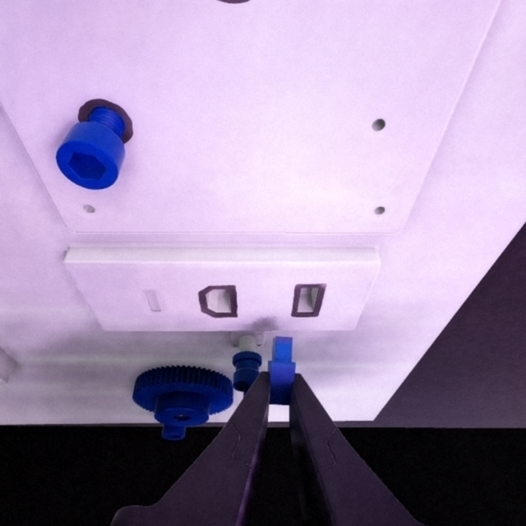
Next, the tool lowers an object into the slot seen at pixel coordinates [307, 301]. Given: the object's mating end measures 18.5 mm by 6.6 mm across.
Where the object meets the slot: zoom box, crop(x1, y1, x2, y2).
crop(190, 270, 370, 450)
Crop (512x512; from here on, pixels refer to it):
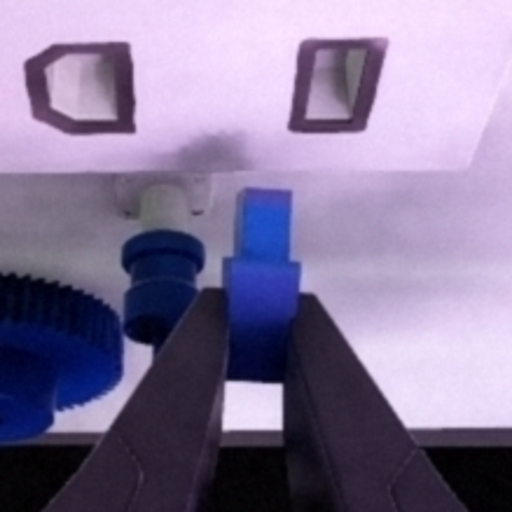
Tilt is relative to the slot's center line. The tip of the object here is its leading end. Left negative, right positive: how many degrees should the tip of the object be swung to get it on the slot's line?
-7°
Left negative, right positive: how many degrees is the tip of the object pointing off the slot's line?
7°
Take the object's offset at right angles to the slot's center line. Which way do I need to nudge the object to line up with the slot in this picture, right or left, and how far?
Right, 11.9 mm
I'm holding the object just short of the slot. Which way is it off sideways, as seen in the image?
Left.
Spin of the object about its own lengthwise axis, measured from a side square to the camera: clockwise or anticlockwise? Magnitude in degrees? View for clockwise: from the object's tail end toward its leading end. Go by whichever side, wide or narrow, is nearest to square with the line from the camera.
clockwise, 5 deg
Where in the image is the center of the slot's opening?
(335, 88)
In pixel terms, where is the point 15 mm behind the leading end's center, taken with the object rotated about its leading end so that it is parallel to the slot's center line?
(268, 289)
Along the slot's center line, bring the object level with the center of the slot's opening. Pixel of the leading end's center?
(259, 127)
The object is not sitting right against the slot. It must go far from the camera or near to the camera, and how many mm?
Near to the camera, by 9.2 mm.
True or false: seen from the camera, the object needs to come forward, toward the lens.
True
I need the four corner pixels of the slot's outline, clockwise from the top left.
(316, 49), (369, 49), (352, 124), (303, 124)
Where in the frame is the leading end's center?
(262, 192)
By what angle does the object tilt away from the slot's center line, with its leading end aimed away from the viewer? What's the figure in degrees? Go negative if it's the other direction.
-25
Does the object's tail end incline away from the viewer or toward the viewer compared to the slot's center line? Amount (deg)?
away, 25 deg
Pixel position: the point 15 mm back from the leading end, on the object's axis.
(257, 298)
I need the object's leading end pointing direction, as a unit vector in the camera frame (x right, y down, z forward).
[0.06, -0.97, 0.24]
